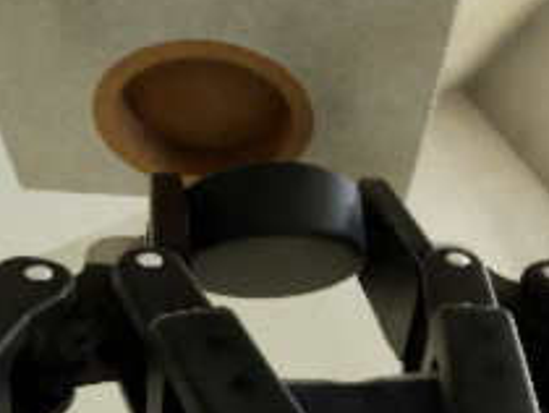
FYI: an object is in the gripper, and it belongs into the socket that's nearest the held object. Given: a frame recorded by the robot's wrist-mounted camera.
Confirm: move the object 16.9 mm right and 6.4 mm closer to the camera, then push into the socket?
Not yet. That move goes the wrong way. Swing the object's back end 6° left and 10° closer to the camera, pivoting on its leading end. Move the object 16.9 mm left and 6.4 mm closer to the camera. Then push it straight in.
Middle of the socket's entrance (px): (202, 122)
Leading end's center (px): (267, 202)
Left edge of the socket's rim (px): (113, 116)
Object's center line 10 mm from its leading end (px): (269, 242)
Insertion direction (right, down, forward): [0.12, -0.73, 0.67]
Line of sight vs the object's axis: 64°
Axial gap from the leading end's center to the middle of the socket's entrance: 17.7 mm
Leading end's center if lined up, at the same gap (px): (195, 180)
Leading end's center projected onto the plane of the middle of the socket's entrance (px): (269, 144)
